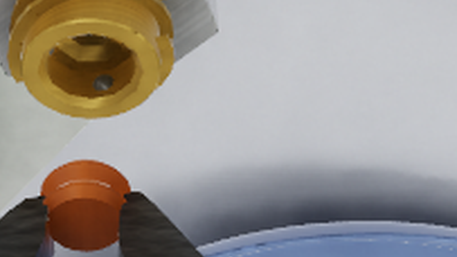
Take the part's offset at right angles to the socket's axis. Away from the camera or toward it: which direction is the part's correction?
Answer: Toward the camera.
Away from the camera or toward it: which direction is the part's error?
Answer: Away from the camera.
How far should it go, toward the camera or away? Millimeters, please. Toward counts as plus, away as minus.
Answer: +2.0 mm
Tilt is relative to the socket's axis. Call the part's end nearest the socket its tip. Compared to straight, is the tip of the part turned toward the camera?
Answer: No
